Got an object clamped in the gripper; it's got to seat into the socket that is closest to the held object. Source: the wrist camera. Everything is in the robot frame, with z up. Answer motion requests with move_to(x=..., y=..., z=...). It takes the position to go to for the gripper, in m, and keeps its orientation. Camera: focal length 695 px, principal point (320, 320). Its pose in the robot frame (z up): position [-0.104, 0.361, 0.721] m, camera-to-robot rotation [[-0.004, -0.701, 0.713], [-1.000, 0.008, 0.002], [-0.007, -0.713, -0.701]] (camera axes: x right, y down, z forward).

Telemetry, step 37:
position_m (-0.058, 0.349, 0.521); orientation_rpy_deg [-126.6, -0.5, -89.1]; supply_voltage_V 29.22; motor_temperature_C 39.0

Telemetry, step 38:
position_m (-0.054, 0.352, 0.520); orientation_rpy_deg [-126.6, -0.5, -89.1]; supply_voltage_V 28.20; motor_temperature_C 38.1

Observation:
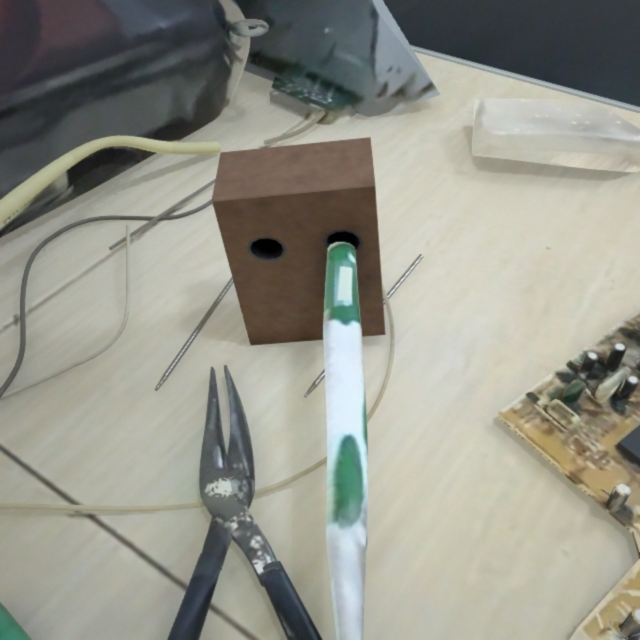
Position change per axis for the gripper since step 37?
(0.004, 0.003, -0.001)

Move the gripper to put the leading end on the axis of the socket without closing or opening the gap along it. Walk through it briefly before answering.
Now at (-0.054, 0.352, 0.520)
Move by (0.000, -0.001, 0.002)
x: -0.054 + 0.000 = -0.054
y: 0.352 - 0.001 = 0.351
z: 0.520 + 0.002 = 0.522
Answer: move_to(x=-0.054, y=0.351, z=0.522)

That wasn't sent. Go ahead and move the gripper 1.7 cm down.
move_to(x=-0.054, y=0.352, z=0.503)
